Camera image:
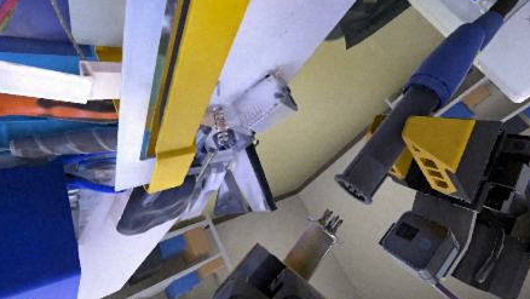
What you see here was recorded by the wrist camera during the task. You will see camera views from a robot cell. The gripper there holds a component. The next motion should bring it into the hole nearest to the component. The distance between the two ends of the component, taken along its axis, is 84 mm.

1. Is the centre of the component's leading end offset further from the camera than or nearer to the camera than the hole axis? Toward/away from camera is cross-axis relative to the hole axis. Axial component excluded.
Further
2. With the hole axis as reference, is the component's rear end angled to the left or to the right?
Right
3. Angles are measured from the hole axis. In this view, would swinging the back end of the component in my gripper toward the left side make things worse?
No
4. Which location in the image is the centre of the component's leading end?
[335, 214]
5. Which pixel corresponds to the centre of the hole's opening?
[351, 191]
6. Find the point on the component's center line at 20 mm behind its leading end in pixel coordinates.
[318, 238]
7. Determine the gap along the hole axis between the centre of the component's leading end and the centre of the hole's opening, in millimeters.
18 mm
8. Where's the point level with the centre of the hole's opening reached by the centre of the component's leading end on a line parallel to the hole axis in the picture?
[350, 194]
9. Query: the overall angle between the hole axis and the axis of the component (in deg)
4°
